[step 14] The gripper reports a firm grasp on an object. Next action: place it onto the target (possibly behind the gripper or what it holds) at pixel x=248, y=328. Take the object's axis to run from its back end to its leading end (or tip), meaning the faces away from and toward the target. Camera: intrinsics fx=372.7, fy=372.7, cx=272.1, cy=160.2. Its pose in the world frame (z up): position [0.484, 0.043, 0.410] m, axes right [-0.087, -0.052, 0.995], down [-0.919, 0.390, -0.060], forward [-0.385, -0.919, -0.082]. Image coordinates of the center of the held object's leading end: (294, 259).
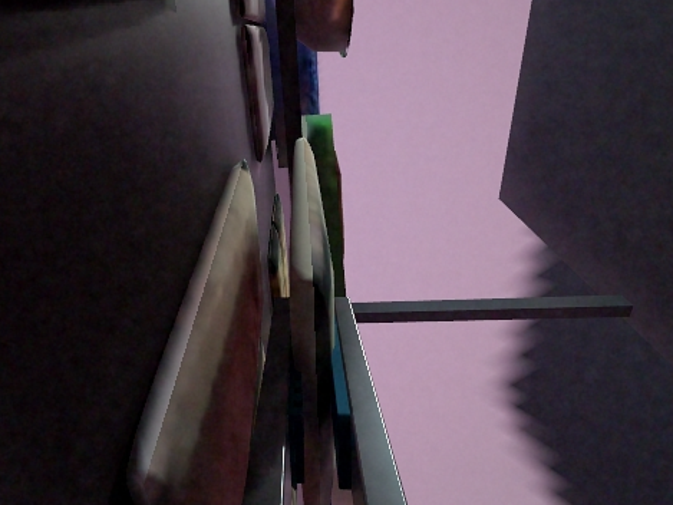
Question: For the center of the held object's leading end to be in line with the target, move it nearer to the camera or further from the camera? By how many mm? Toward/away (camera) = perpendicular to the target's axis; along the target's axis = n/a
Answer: Can't tell exactly from this view: probably between 14 mm nearer and 1 mm further. A closer look or another angle would help.
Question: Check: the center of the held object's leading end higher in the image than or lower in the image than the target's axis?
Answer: Higher
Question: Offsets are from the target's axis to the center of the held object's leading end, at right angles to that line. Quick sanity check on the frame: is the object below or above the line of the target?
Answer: Above
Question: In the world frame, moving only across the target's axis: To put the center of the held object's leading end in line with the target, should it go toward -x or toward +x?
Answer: -x
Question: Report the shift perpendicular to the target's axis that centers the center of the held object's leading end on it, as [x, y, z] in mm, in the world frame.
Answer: [-19.2, 23.8, 0.0]
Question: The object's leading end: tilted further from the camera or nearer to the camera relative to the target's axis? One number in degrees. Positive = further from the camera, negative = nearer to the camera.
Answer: -1
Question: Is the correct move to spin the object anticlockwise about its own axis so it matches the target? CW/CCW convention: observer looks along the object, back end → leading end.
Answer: Yes
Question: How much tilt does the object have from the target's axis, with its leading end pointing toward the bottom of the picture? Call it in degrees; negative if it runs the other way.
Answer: -1
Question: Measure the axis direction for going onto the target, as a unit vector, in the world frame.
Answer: [0.00, 0.00, -1.00]
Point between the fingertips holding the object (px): (312, 327)
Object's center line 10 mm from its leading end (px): (315, 259)
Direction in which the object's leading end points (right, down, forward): [-1.00, 0.04, 0.08]
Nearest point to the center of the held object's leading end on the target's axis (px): (297, 327)
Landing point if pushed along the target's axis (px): (249, 261)
